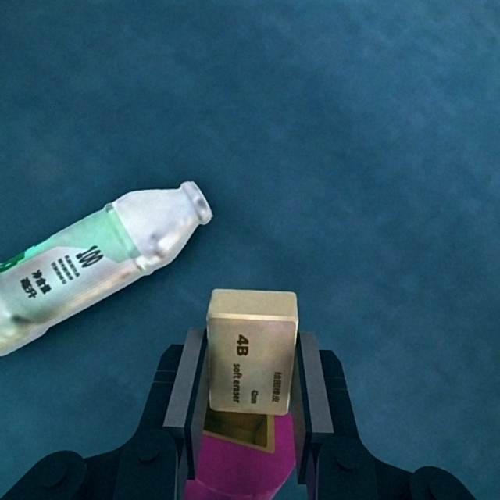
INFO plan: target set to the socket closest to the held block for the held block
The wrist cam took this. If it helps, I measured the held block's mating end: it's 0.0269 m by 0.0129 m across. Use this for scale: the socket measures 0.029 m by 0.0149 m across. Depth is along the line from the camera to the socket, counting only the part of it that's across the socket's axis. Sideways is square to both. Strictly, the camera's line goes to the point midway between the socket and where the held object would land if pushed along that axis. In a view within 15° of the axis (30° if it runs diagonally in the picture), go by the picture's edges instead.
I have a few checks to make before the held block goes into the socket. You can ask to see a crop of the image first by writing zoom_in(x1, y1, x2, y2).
zoom_in(150, 260, 390, 500)
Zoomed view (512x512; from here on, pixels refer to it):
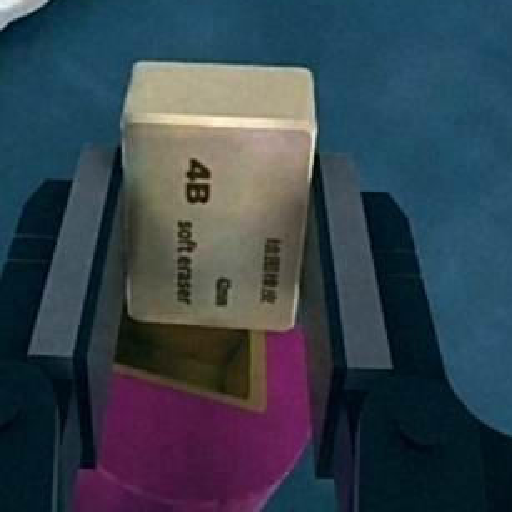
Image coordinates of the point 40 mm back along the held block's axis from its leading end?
x=216, y=111
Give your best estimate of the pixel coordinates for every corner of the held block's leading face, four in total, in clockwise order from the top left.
x=139, y=262, x=291, y=270, x=293, y=335, x=128, y=326
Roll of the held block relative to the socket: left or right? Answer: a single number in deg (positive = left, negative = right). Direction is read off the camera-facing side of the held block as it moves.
0
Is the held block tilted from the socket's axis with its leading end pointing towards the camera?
no
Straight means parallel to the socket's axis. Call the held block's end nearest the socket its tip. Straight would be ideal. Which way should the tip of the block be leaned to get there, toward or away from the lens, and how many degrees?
Toward the lens, 9°
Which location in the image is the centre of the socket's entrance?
x=177, y=342
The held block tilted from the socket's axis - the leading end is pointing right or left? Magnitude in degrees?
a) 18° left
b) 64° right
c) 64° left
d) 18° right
d
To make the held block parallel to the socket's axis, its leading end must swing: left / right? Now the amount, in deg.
left, 18°
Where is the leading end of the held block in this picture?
x=213, y=297
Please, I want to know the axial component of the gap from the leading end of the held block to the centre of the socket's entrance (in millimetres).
18.9 mm
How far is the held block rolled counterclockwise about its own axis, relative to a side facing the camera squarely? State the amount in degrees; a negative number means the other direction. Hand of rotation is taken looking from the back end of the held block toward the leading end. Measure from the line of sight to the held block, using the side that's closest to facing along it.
-2
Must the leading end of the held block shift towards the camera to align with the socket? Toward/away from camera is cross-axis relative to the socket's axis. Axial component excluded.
no
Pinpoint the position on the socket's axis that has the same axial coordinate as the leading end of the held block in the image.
x=213, y=275
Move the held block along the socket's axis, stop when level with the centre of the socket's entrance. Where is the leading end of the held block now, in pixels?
x=175, y=365
